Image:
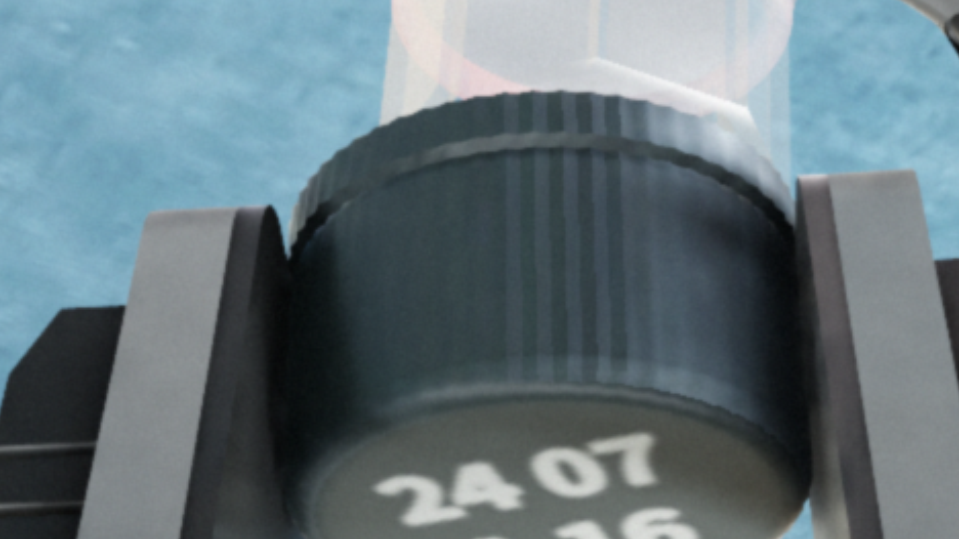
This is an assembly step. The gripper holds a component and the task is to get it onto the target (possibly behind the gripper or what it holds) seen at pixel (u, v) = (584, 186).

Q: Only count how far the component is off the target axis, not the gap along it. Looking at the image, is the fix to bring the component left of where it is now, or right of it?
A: The fix is to bring it right.
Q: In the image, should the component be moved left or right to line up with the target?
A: Right
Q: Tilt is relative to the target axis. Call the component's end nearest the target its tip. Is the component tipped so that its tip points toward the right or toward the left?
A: Its tip points toward the left.
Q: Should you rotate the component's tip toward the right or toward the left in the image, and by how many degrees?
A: Toward the right, 3.6°
